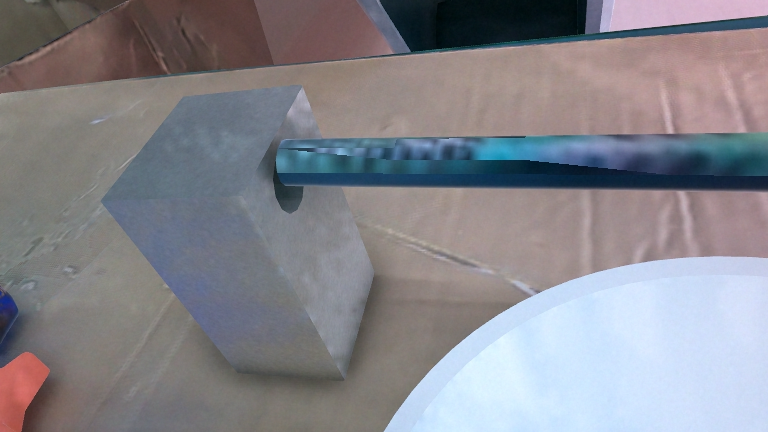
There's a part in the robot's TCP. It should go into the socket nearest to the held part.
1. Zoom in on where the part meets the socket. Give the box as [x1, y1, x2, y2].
[140, 60, 420, 340]
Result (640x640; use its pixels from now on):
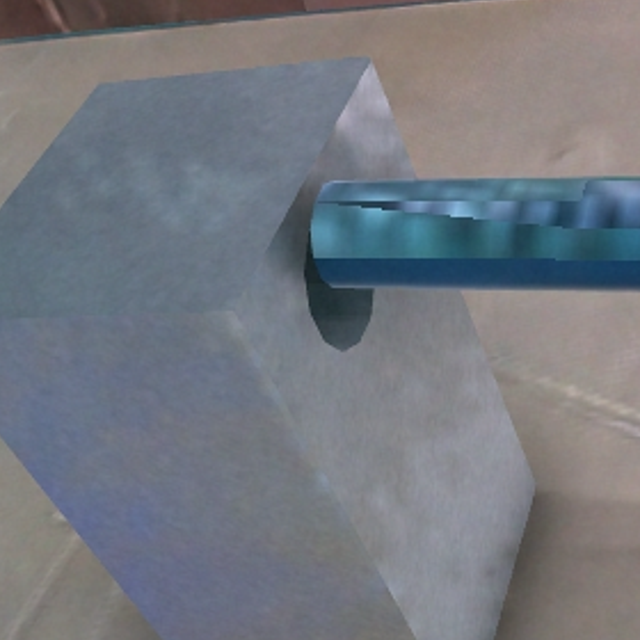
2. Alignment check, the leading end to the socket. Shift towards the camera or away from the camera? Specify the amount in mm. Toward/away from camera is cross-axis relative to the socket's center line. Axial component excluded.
7 mm away
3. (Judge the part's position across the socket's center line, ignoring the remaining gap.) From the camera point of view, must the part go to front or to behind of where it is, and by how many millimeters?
To behind, 7 mm
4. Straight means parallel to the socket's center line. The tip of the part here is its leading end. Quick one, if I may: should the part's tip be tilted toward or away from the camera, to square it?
Away
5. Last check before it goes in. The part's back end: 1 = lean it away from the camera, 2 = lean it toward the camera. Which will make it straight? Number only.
2
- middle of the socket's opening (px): [341, 277]
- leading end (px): [334, 234]
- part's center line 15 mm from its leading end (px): [481, 234]
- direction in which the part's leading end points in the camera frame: [-0.97, -0.02, 0.26]
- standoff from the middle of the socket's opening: 3 mm
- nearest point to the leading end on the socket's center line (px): [368, 276]
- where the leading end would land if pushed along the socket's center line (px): [306, 235]
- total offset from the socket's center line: 8 mm
